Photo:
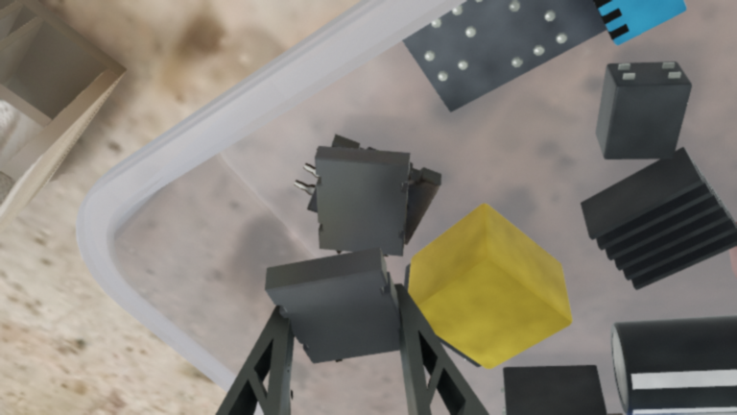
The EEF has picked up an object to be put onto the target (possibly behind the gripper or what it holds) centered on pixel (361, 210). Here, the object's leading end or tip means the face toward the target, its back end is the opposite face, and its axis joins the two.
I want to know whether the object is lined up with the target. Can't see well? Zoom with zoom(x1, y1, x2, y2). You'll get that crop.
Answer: zoom(180, 35, 560, 415)
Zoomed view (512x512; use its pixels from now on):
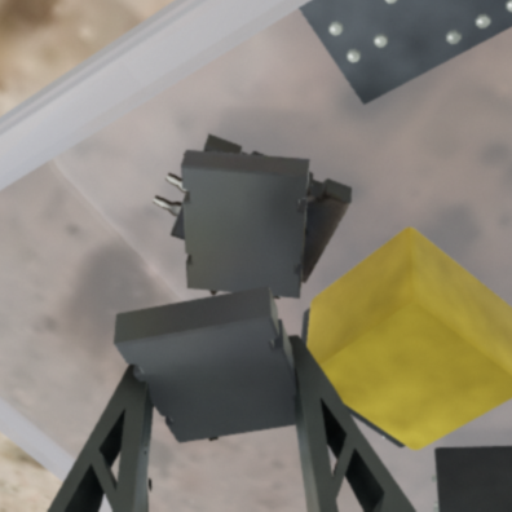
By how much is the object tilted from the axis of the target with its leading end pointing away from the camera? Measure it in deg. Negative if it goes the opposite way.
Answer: -8
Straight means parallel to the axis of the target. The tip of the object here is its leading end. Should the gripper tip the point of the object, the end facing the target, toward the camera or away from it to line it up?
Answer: Away from it
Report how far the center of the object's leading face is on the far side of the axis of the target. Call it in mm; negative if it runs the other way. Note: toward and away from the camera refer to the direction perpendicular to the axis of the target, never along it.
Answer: -1.6
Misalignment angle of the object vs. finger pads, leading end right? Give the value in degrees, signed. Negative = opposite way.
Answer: 1
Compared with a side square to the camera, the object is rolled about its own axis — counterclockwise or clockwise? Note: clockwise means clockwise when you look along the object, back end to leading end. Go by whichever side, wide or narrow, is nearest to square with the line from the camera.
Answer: Counterclockwise
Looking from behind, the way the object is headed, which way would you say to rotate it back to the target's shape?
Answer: Clockwise.
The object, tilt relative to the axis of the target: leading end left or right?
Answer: Left
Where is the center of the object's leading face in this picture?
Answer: (219, 355)
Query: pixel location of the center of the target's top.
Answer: (243, 236)
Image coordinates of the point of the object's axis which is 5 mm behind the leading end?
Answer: (219, 387)
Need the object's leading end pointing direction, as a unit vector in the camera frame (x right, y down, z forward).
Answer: [-0.04, -0.73, 0.68]
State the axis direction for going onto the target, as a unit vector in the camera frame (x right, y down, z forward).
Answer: [0.12, -0.61, 0.78]
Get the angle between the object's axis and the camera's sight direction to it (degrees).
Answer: 56
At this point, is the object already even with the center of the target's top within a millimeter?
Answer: No
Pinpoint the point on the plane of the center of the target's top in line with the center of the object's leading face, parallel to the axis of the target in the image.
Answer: (245, 229)
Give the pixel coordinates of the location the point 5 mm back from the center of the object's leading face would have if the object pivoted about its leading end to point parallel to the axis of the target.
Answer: (213, 383)
